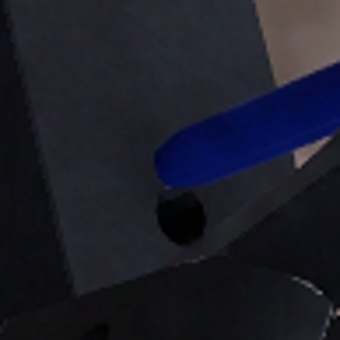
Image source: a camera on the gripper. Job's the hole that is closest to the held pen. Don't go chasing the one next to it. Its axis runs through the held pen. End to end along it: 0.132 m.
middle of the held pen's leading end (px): [170, 166]
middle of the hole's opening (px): [181, 215]
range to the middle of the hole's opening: 21.5 cm
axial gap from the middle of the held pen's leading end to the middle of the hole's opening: 8.3 mm
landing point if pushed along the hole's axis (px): [131, 182]

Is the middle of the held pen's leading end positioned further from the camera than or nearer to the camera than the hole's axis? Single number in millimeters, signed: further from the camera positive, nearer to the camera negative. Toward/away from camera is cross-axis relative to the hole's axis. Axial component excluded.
-6.3

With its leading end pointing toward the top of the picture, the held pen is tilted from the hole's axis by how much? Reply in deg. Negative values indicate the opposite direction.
-0.2

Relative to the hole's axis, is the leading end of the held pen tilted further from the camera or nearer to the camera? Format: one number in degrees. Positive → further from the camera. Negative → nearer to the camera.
-7.0
